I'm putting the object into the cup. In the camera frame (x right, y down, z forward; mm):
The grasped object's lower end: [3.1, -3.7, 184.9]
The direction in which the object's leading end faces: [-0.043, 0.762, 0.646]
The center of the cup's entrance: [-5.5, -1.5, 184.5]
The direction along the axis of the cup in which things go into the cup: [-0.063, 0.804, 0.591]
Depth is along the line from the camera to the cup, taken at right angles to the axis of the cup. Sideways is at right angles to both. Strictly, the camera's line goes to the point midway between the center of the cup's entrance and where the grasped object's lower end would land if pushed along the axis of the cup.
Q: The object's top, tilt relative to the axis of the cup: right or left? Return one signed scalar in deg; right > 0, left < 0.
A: -1

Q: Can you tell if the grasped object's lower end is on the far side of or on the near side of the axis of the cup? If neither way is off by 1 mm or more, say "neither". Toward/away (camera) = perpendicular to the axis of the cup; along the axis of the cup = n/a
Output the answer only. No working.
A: Far side

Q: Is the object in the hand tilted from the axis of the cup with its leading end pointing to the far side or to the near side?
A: Far side

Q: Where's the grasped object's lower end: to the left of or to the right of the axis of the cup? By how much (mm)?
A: Right, 8.4 mm
